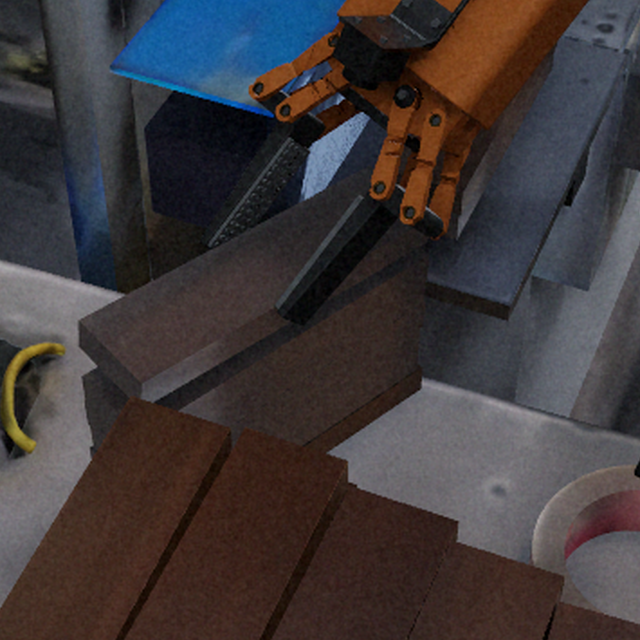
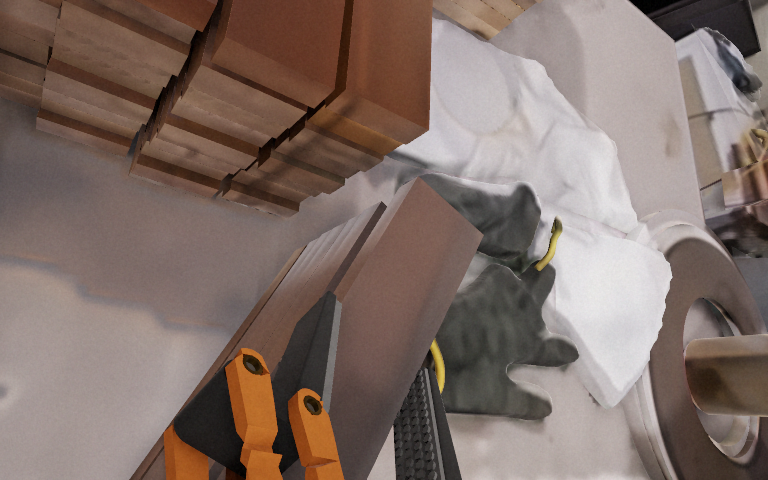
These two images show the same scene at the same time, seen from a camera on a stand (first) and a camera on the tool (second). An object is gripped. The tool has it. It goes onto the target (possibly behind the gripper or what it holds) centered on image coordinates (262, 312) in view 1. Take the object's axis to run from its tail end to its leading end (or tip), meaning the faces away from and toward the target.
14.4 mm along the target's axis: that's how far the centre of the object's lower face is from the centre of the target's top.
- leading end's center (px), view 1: (261, 291)
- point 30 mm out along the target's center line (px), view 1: (260, 267)
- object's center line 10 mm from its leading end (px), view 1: (263, 277)
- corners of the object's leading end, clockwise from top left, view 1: (78, 346), (365, 191), (427, 242), (140, 409)
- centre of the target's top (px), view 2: (331, 366)
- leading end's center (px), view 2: (347, 365)
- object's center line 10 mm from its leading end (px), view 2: (358, 364)
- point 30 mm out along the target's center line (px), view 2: (368, 364)
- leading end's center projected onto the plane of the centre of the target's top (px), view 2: (331, 366)
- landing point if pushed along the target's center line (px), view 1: (262, 313)
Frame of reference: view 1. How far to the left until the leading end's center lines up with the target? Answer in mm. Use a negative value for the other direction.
0.0
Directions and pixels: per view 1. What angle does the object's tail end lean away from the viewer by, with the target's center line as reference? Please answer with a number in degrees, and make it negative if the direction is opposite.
-1.1
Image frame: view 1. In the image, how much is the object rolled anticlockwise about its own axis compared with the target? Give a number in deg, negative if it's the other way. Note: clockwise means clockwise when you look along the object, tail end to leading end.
1.3
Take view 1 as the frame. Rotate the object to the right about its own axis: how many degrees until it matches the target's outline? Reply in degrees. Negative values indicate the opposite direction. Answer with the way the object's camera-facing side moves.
-1.3
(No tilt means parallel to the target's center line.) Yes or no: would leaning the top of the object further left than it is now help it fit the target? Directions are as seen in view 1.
yes
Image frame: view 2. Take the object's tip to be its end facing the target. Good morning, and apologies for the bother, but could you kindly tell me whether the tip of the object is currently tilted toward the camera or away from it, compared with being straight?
Away
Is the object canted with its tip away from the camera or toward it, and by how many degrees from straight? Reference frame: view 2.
Tip away from the camera, 5.9°
